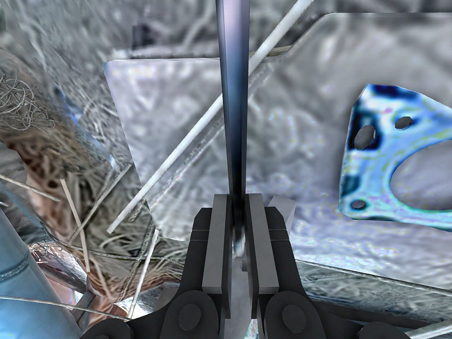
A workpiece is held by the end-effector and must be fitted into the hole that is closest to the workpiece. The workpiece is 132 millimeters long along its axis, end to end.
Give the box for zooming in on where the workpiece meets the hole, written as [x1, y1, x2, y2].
[190, 190, 290, 290]
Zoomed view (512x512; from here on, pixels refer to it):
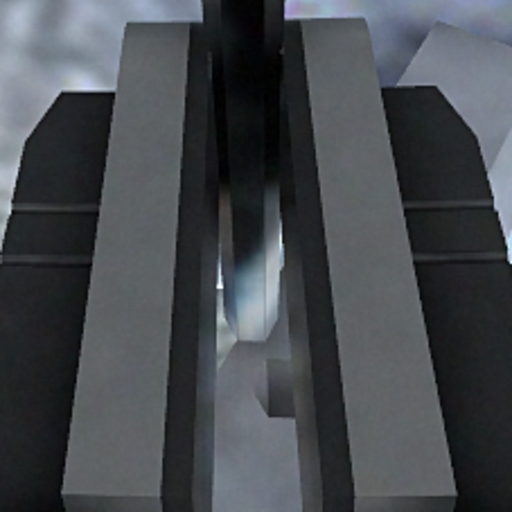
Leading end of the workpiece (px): (251, 317)
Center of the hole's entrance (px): (285, 388)
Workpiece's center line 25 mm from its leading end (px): (248, 214)
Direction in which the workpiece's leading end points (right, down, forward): [0.06, 0.69, 0.73]
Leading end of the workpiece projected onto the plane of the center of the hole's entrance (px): (251, 324)
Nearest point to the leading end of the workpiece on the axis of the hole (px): (285, 381)
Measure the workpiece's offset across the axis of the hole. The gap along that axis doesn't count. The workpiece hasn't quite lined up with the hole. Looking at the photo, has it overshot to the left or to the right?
It has overshot to the left.
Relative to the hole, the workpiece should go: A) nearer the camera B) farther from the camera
A
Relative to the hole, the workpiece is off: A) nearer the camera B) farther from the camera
B
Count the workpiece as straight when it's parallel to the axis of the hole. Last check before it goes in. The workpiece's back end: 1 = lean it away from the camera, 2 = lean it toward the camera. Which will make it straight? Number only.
1
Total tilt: 10°
